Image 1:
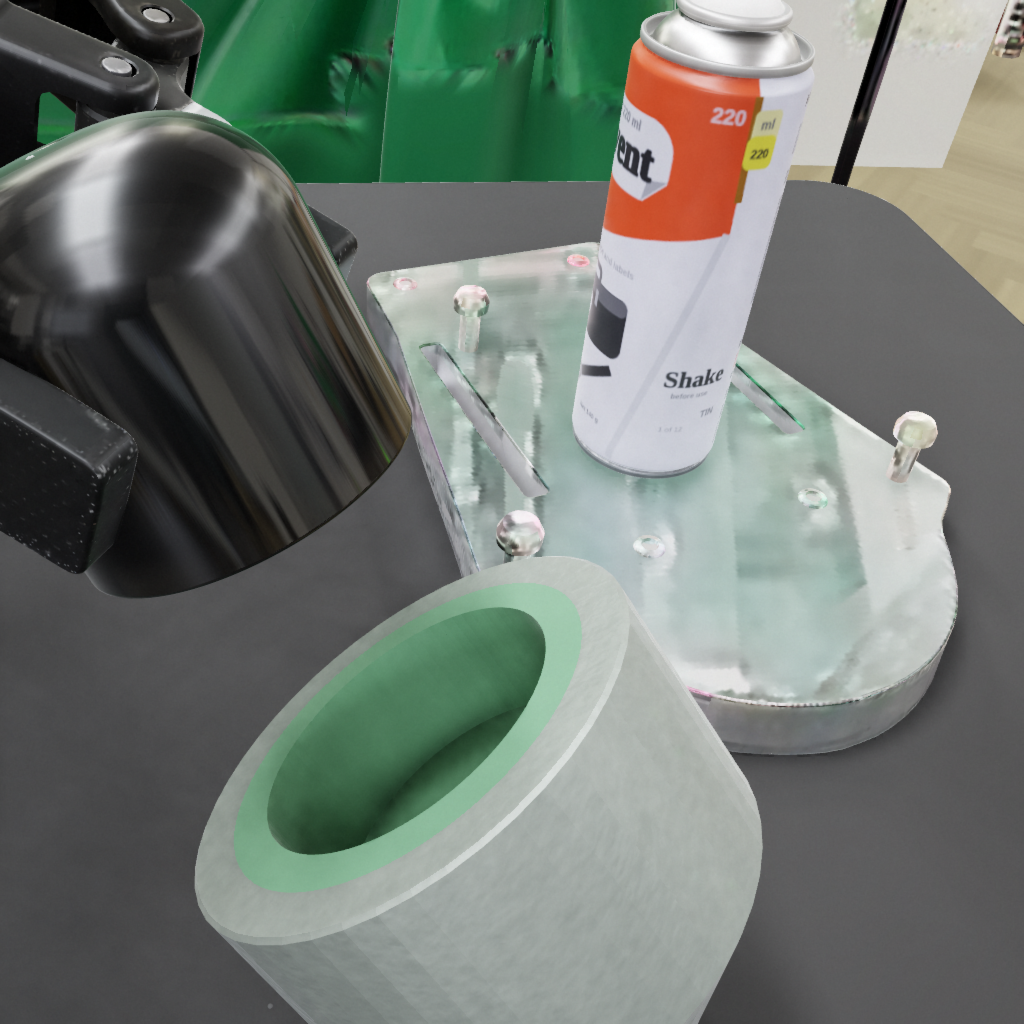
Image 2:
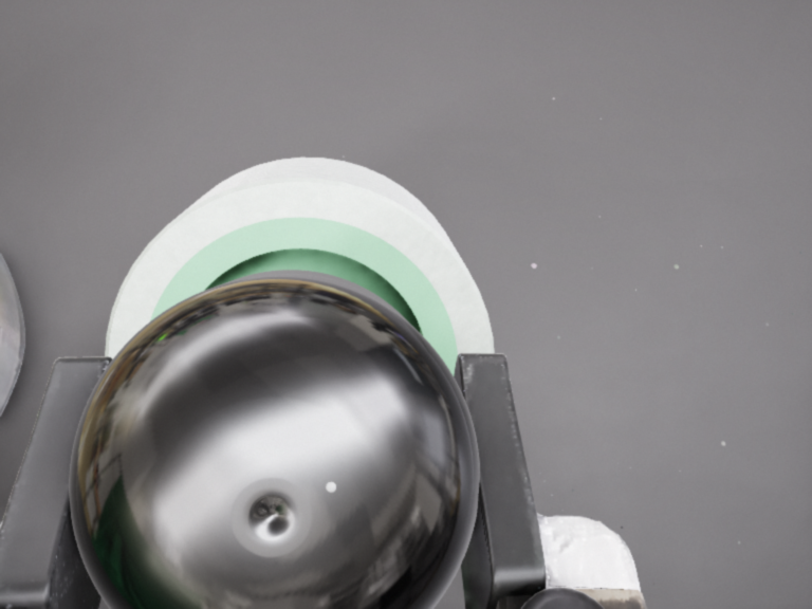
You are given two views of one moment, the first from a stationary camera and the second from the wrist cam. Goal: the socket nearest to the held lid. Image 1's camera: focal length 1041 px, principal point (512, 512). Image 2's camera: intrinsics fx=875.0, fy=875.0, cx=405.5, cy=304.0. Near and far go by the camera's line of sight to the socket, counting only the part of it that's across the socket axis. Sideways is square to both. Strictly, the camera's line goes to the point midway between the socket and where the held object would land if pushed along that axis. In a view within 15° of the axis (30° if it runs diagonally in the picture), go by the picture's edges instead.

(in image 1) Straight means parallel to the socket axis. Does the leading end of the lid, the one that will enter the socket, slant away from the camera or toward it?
away
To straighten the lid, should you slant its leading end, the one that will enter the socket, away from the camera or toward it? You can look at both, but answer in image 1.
toward
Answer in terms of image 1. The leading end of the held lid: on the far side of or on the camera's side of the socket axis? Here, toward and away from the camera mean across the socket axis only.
Camera's side
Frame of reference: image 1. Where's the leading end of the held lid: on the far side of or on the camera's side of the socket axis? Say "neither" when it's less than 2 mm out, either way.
Camera's side
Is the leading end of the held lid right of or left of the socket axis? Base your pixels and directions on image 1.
Right
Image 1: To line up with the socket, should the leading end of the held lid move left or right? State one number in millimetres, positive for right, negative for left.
-4
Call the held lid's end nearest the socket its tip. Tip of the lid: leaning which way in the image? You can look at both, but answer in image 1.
Left
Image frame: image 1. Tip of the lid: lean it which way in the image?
Right
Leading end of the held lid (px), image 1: (251, 483)
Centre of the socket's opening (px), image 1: (403, 719)
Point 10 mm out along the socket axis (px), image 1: (370, 677)
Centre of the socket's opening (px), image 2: (302, 372)
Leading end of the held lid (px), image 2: (291, 427)
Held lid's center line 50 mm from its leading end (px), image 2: (273, 509)
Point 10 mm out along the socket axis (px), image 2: (300, 387)
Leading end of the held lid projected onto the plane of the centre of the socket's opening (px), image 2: (305, 340)
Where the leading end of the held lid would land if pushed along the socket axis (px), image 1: (433, 716)
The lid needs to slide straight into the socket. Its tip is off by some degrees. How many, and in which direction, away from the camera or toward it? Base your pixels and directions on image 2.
12 degrees, away from the camera.
